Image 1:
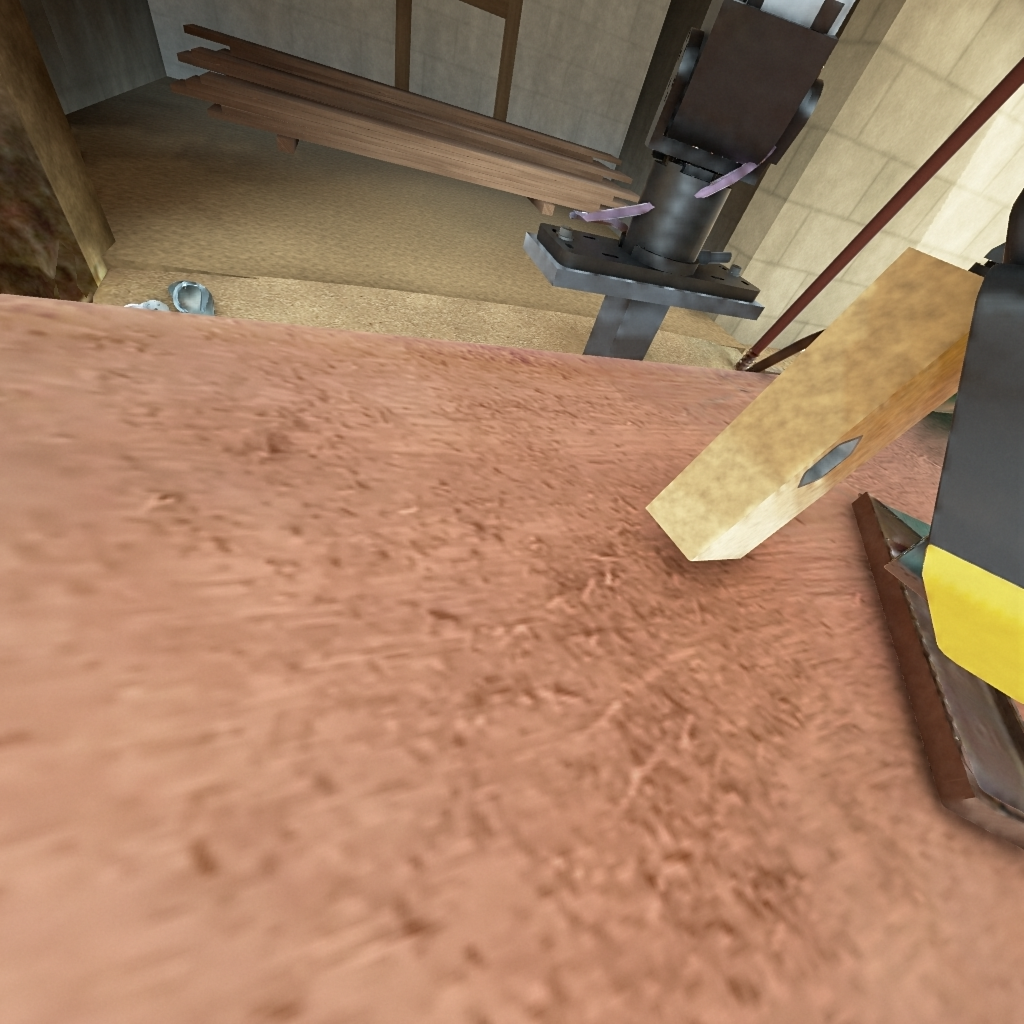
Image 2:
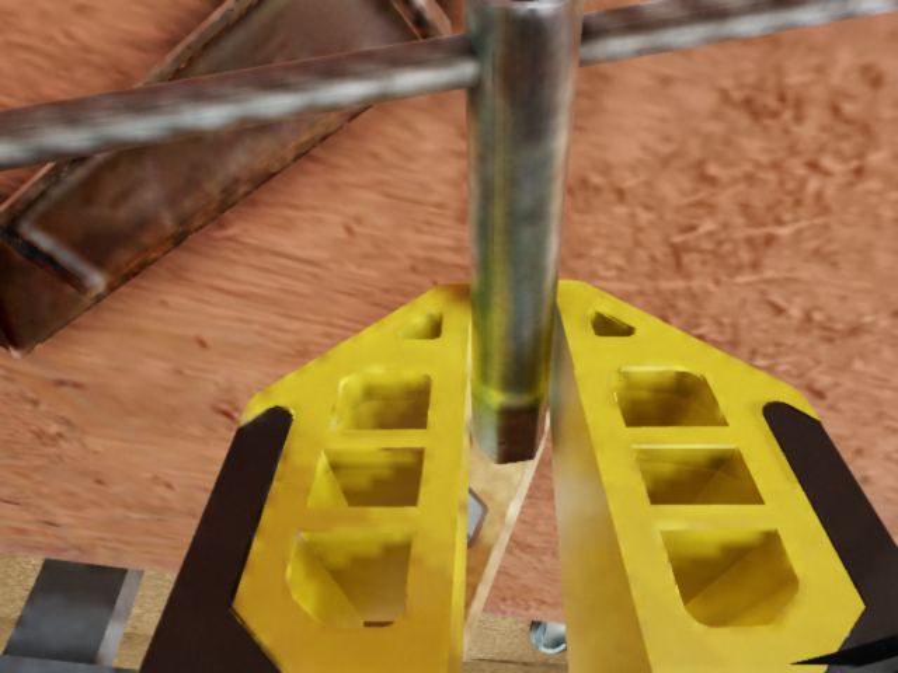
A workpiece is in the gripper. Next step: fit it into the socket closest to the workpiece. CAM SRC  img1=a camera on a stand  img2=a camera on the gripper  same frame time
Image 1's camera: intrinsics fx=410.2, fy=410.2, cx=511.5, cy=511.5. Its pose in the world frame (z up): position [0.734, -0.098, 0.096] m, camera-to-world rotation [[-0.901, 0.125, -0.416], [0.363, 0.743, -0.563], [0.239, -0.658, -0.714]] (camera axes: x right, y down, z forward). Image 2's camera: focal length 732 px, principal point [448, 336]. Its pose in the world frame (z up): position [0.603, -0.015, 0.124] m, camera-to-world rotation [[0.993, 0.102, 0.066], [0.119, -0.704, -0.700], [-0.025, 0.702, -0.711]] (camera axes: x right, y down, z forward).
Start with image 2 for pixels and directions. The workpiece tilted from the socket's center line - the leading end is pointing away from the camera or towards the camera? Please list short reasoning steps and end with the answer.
If it were straight, the workpiece would be seen about 38° from end-on
It's seen about 36° from end-on
Its rear end leans 38 - 36 = 2° towards the camera, so its leading end points away from the camera
So: Away
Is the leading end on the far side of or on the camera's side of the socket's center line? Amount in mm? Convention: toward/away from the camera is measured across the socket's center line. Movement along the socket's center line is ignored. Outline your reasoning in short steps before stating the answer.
Image 2: leading end at [508, 436], socket at [440, 512]
Image 1: leading end at [910, 547], socket at [828, 462]
Let g be the gap along the axis, d the offset away from image 2's camera, and s the offset to the right in image 2
s ≈ 10.6 mm
In image 2 it looks 13.1 mm out along the axis: 0.53 g + 0.85 d - 0.06 s = 13.1
In image 1 it looks 23.1 mm out along the axis: 0.97 g + 0.06 d - 0.22 s = 23.1
Solving: g = 26.2 mm, d = -0.2 mm
So: 0.2 mm to the camera's side
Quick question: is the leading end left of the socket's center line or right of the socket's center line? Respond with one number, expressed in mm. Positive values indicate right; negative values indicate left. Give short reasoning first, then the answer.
Leading end at [508, 436], socket at [440, 512]
Gap along the axis ≈ 26.0 mm
Pushed straight in, it lands at [494, 519]
Its miss has a component of 55.1 px right
Scale that way ≈ 5.2 px/mm
Offset = 55.1 / 5.2 = 10.6 mm
So: +10.6
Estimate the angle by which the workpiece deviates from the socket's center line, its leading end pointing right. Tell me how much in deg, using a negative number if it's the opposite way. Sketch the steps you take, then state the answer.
Leading end at [508, 436]
50 mm back along its center line: [517, 184]
If it were straight, that would be at [550, 178]
The difference has a component of 33.0 px left
At about 8.47 px/mm, that's 33.0 / 8.47 = 3.9 mm
Its rear end leans asin(3.9 / 50) = 4° that way, so its leading end points right
So: +4
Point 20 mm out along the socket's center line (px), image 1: [901, 520]
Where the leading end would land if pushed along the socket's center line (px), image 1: [809, 465]
